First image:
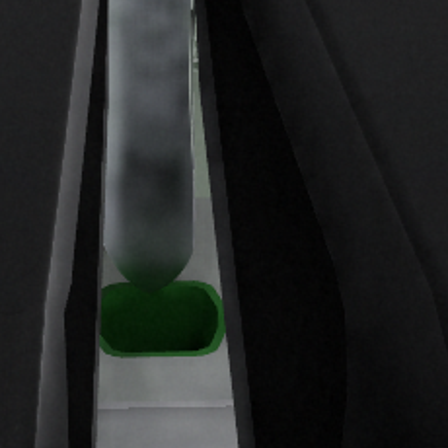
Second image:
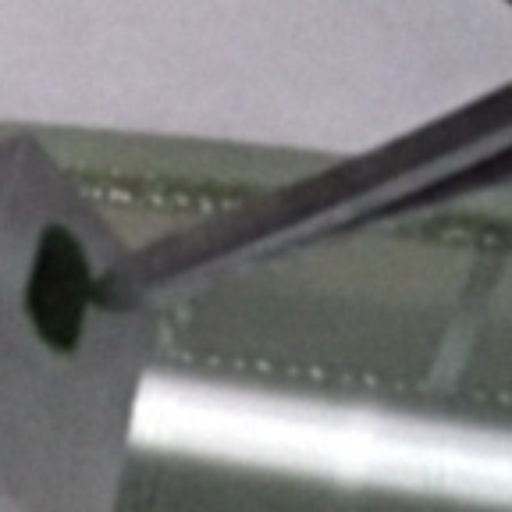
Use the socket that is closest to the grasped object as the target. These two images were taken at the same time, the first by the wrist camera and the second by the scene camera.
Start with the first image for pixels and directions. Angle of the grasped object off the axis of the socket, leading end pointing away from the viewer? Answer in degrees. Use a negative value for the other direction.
5
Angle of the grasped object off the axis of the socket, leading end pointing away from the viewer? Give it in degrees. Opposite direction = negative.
5
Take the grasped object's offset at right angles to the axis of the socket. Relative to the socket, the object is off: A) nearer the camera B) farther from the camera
B
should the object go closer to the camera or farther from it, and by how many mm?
closer to the camera, 2.5 mm
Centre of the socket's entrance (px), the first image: [156, 318]
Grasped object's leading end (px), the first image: [148, 284]
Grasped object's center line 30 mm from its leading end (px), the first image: [149, 55]
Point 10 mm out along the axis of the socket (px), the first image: [157, 241]
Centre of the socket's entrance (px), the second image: [59, 287]
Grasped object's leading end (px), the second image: [90, 296]
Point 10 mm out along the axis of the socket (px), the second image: [163, 256]
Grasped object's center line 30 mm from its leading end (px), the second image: [422, 171]
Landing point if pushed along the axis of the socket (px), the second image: [78, 300]
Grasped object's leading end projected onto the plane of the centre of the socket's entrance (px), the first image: [148, 294]
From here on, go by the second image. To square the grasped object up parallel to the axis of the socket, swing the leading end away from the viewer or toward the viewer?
Toward
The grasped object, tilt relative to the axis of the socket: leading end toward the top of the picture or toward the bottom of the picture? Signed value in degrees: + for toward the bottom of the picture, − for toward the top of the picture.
4
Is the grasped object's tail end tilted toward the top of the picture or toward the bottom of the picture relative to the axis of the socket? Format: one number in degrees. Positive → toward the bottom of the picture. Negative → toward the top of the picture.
-4
